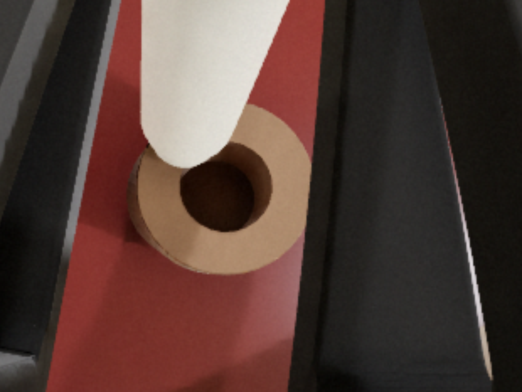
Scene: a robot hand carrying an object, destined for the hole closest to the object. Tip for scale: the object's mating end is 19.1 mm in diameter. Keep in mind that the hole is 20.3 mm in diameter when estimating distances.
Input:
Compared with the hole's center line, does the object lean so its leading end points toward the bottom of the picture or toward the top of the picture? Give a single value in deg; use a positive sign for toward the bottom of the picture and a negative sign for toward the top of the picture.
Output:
6
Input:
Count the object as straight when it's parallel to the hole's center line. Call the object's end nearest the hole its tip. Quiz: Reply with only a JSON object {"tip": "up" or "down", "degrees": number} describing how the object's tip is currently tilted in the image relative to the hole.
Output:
{"tip": "down", "degrees": 6}
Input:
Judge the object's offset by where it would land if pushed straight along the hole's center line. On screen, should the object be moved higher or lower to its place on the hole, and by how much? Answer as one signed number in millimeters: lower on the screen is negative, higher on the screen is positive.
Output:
-11.2 mm
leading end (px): (184, 135)
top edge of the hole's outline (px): (225, 141)
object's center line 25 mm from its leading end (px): (191, 101)
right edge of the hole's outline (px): (272, 186)
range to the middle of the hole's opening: 18.1 cm
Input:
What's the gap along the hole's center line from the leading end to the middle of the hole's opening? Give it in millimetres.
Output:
Unclear when looking along the axis: probably 0 to 16 mm. A look from the side would help.
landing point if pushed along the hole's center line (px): (183, 136)
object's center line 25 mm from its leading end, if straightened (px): (188, 114)
